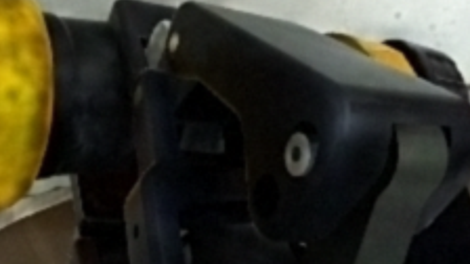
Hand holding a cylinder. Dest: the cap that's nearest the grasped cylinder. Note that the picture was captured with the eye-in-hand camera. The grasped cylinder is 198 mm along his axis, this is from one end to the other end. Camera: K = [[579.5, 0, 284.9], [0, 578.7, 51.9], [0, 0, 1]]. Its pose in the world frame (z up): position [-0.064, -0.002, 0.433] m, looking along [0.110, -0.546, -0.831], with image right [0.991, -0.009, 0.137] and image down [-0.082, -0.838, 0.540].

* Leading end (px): (373, 99)
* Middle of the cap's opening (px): (385, 100)
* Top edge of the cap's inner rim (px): (391, 44)
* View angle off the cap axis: 51°
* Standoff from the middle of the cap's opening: 8.1 mm
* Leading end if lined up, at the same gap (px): (369, 98)
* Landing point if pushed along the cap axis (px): (389, 101)

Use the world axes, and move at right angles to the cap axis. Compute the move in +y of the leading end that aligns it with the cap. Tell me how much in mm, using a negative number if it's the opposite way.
-1.1

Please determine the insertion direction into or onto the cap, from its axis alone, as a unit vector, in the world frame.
[0.90, -0.38, -0.21]

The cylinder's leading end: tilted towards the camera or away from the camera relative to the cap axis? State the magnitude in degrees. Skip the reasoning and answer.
Away, 12°

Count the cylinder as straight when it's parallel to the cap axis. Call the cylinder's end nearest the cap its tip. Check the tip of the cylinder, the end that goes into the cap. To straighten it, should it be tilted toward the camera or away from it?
Toward the camera

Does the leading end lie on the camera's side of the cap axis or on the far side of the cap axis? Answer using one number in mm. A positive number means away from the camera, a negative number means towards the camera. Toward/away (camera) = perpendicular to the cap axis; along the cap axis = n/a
-2.4

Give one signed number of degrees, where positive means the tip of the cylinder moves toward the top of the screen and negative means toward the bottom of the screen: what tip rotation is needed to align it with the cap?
-4

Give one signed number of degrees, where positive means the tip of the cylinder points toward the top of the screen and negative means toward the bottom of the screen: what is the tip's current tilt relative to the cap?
4

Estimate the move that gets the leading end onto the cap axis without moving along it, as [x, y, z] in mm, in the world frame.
[-0.9, -1.1, -1.9]
